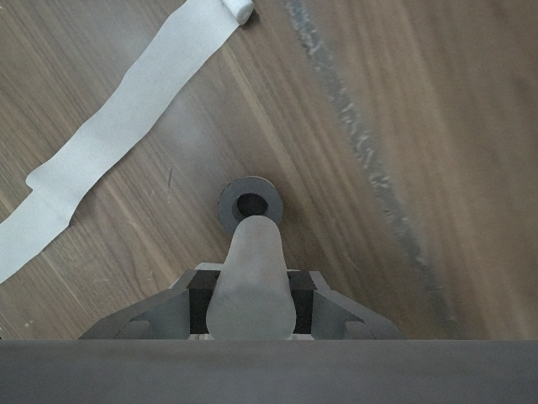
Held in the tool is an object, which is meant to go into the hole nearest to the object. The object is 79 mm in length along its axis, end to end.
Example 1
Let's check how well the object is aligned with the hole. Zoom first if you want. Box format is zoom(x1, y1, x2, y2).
zoom(150, 140, 380, 370)
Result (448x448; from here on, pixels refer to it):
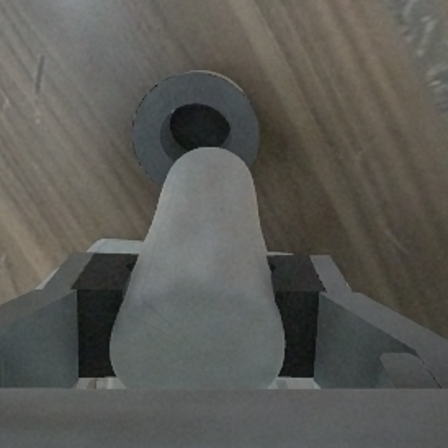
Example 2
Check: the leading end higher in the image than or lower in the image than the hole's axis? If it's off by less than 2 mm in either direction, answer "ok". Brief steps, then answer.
Leading end at (209, 182), hole at (195, 136)
Gap along the axis ≈ 33.7 mm
Pushed straight in, it lands at (212, 160)
Its miss has a component of 24.2 px down in the image
Scale that way ≈ 2.15 px/mm
Offset = 24.2 / 2.15 = 11.3 mm
=> Lower
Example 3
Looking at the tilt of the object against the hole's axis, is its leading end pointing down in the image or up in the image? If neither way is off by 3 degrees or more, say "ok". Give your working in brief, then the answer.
Leading end at (209, 182)
50 mm back along its center line: (204, 259)
If it were straight, that would be at (202, 244)
The difference has a component of 15.9 px down in the image
At about 3.82 px/mm, that's 15.9 / 3.82 = 4.2 mm
Its back end leans asin(4.2 / 50) = 5° that way, so its leading end points up in the image
=> Up
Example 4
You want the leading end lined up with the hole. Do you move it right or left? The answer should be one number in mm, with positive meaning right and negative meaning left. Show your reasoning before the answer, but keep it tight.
Leading end at (209, 182), hole at (195, 136)
Gap along the axis ≈ 33.7 mm
Pushed straight in, it lands at (212, 160)
Its miss has a component of 16.5 px right
Scale that way ≈ 2.2 px/mm
Offset = 16.5 / 2.2 = 7.5 mm
=> -7.5
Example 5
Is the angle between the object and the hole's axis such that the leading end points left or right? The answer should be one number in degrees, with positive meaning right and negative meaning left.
-1
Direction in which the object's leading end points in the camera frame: [-0.03, -0.23, 0.97]
